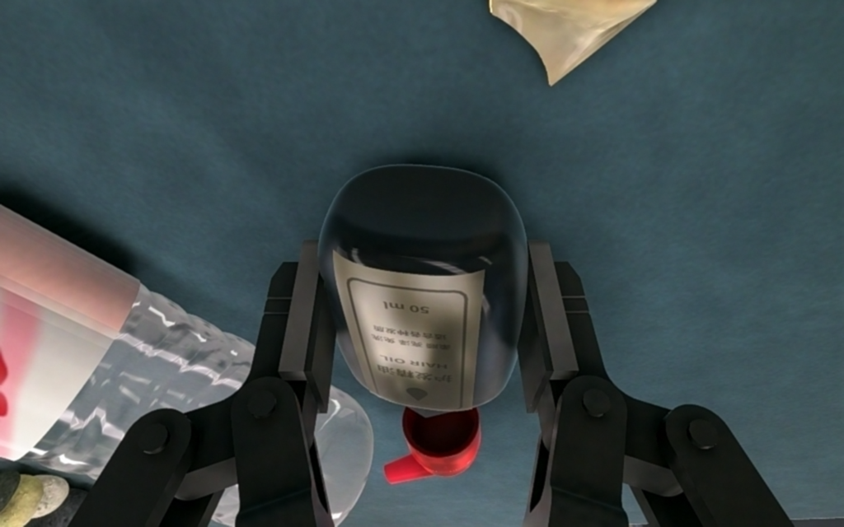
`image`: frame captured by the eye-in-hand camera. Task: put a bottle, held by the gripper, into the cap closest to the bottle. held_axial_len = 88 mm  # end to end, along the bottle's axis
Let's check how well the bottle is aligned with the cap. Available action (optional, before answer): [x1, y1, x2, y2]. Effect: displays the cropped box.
[210, 137, 600, 527]
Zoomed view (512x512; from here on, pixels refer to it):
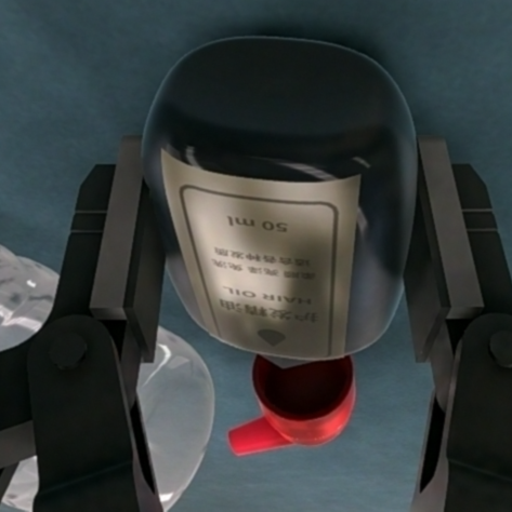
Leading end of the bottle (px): (291, 321)
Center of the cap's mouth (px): (302, 370)
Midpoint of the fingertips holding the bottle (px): (282, 181)
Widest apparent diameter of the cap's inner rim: 90 px
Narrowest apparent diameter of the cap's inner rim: 85 px
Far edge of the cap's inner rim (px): (293, 330)
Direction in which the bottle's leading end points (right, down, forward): [0.05, 0.60, 0.80]
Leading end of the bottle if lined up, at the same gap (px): (290, 315)
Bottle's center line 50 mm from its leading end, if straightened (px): (265, 206)
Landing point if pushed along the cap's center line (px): (303, 375)

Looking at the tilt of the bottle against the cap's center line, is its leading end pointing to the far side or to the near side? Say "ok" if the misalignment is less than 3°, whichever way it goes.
Far side

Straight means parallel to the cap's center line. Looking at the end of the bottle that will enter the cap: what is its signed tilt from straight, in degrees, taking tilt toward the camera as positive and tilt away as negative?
-5°

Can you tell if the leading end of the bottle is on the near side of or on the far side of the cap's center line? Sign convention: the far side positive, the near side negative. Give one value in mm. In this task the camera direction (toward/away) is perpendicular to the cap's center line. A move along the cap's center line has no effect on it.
-2

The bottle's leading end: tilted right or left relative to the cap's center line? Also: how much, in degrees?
Left, 4°

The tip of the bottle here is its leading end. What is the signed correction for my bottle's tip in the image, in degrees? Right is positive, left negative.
4°
